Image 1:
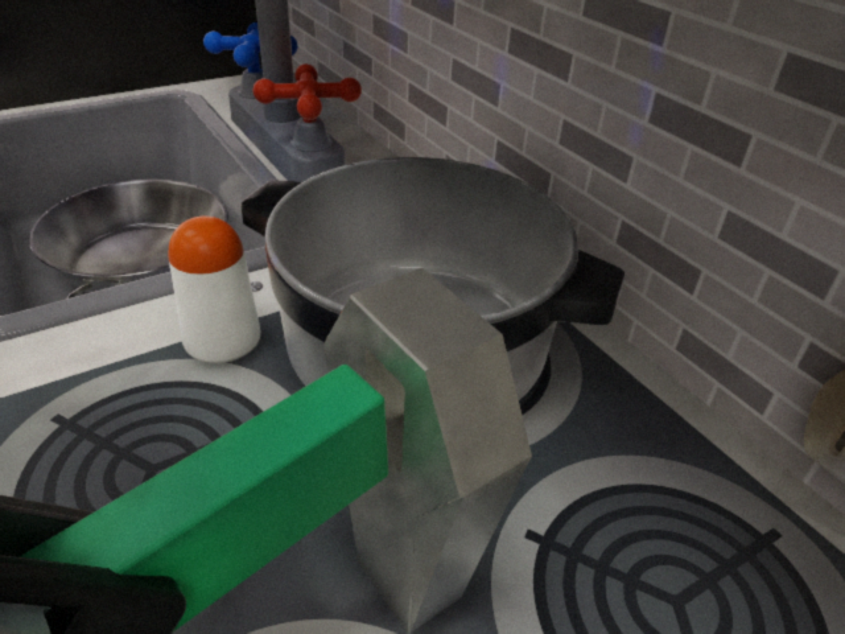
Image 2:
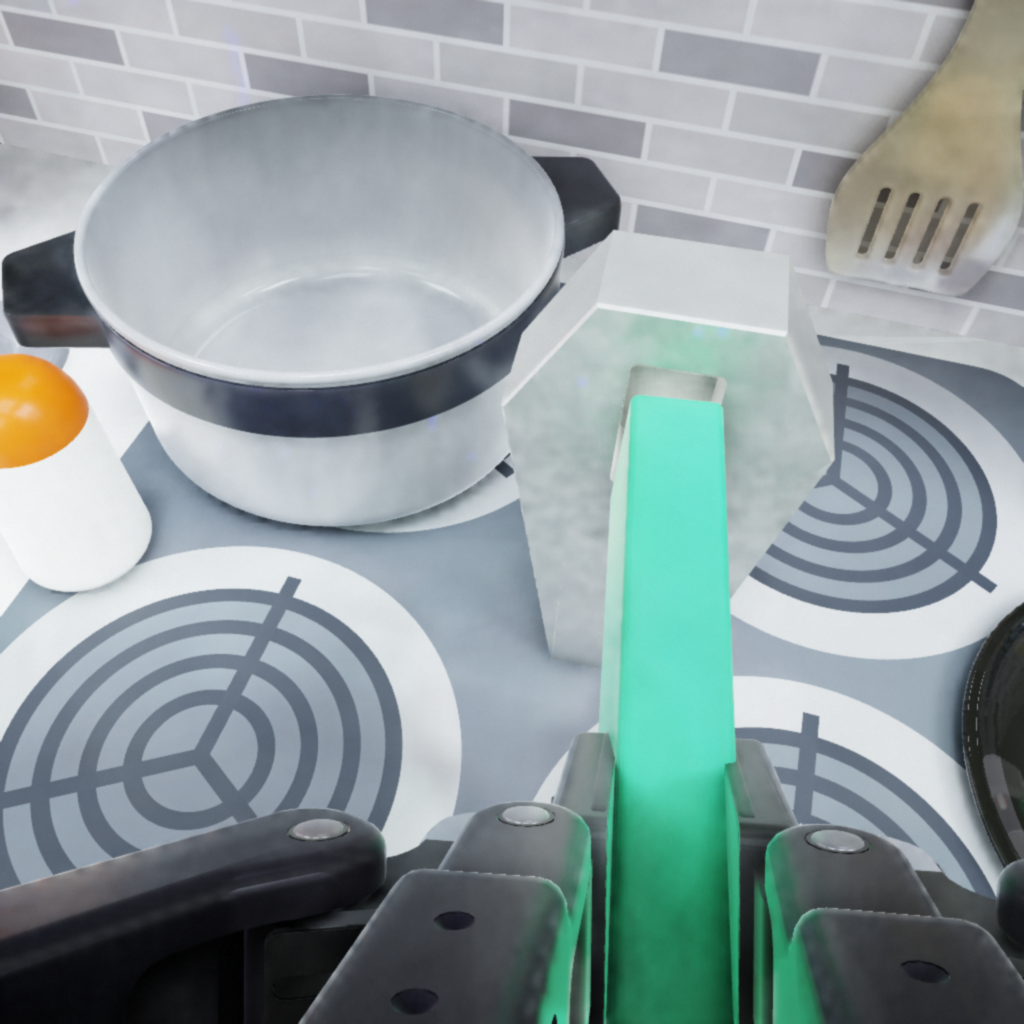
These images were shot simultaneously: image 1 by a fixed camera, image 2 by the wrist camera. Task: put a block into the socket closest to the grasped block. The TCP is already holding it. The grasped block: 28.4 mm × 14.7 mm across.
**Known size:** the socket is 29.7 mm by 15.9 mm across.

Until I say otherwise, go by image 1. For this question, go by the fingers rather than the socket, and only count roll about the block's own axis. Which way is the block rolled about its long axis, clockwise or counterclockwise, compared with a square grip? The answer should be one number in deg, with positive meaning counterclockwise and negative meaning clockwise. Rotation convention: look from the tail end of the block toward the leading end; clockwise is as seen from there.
-9.4
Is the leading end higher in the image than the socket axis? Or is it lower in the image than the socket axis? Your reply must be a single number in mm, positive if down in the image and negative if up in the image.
0.1
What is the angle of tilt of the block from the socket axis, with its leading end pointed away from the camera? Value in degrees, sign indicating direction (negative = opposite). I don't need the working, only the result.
0.4
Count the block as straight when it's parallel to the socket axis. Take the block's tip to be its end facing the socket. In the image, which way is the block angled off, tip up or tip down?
Tip up
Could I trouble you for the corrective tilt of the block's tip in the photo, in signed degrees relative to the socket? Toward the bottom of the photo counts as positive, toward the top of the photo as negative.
+6.8°
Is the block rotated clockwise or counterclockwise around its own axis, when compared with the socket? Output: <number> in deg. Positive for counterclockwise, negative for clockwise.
-0.6
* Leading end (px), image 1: (369, 419)
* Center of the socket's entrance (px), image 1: (383, 412)
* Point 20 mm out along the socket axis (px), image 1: (307, 449)
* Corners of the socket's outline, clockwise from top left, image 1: (365, 346), (405, 387), (401, 475), (366, 432)
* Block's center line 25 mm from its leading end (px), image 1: (276, 481)
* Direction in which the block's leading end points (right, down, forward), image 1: [0.75, -0.44, 0.50]
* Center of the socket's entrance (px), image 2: (664, 434)
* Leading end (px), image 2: (663, 451)
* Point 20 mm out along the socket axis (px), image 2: (652, 522)
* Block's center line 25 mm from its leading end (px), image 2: (661, 576)
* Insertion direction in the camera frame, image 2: [0.20, -0.76, 0.62]
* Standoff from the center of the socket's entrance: 4.1 mm
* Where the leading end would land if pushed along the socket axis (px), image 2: (665, 434)
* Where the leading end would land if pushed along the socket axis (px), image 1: (384, 412)
